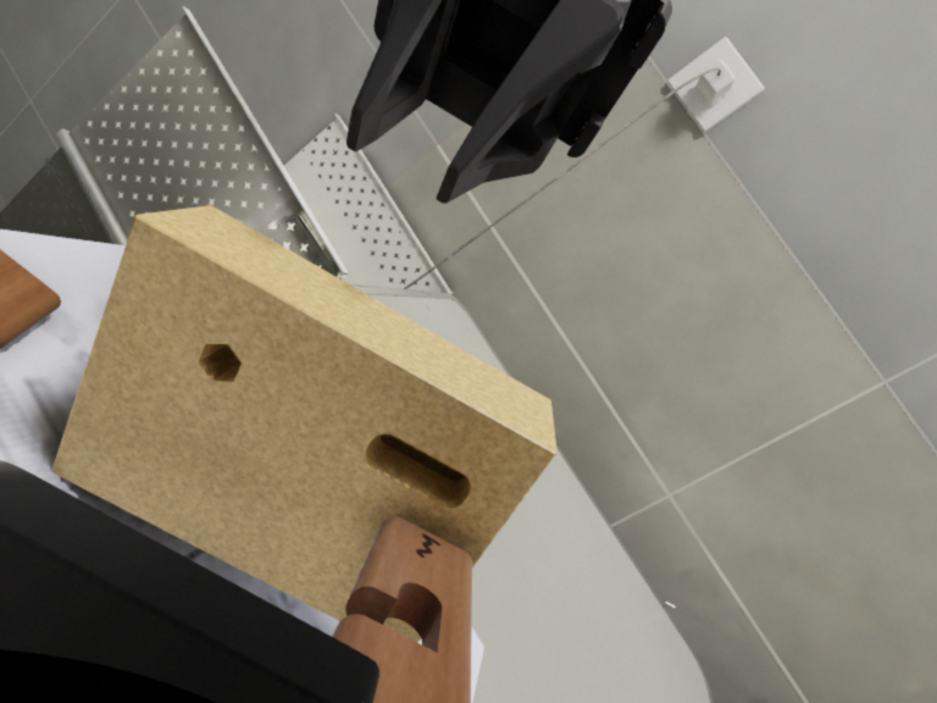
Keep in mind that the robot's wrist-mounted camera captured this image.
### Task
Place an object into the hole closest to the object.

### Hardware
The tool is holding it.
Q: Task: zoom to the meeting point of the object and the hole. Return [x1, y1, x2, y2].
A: [210, 303, 610, 703]
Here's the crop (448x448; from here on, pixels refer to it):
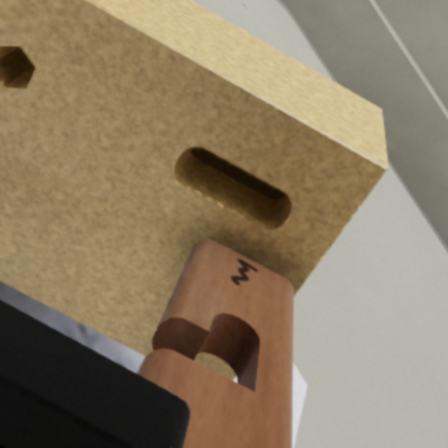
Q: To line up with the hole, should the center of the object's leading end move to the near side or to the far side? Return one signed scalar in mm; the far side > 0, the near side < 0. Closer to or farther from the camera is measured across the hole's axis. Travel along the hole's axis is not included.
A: -19.8
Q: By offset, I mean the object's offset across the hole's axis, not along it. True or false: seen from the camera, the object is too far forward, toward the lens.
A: False
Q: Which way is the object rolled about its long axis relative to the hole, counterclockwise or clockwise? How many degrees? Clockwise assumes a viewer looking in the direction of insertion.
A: 2° counterclockwise
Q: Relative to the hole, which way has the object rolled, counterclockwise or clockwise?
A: counterclockwise
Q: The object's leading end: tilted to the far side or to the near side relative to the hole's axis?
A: far side
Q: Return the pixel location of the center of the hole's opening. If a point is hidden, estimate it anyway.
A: (233, 189)
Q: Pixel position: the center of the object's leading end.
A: (241, 275)
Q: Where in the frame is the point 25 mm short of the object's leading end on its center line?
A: (230, 326)
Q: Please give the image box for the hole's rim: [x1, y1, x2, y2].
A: [174, 146, 291, 229]
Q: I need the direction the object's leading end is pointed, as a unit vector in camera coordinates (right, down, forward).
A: [0.01, -0.08, 1.00]
